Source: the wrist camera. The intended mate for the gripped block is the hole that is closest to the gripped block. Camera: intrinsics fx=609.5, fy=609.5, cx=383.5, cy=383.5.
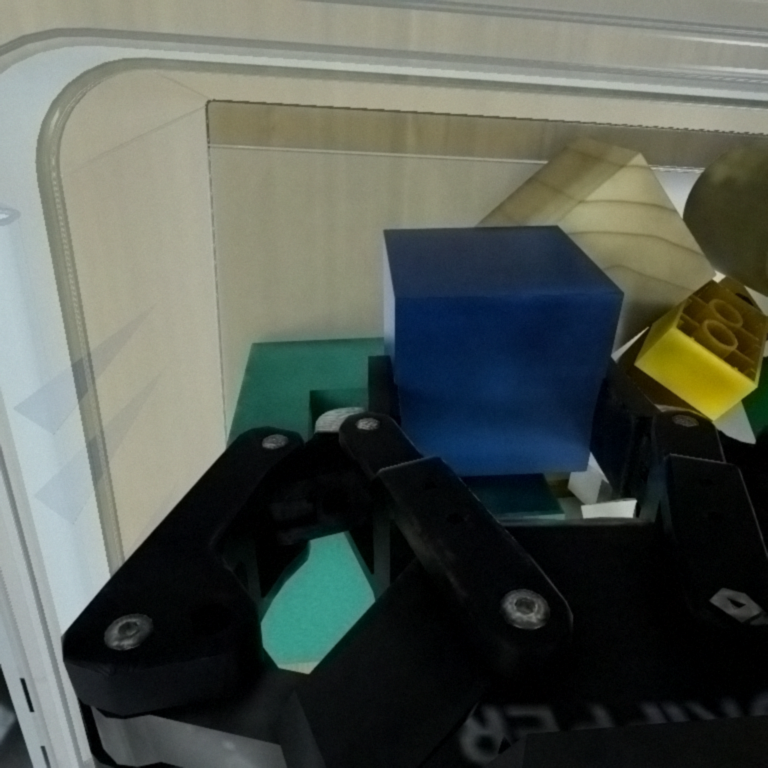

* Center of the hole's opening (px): (392, 424)
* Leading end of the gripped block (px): (474, 421)
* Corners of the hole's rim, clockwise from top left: (309, 390), (459, 382), (496, 467), (306, 479)
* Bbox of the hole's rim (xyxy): [306, 382, 496, 479]
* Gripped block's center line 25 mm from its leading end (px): (480, 348)
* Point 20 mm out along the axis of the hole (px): (392, 367)
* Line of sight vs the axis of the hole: 58.8°
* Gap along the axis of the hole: 5 mm
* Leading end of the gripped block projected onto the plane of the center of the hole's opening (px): (473, 435)

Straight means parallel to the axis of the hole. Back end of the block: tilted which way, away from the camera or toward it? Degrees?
Toward the camera, 4.1°

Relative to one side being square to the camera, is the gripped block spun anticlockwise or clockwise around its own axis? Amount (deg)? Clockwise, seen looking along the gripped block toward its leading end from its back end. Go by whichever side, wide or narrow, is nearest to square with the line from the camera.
13.0° anticlockwise

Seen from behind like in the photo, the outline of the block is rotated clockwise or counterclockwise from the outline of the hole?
clockwise

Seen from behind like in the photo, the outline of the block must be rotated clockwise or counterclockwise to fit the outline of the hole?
counterclockwise

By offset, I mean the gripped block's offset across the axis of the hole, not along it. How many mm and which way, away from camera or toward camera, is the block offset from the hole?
4 mm toward the camera.

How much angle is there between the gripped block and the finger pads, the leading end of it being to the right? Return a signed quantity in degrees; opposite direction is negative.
0.4
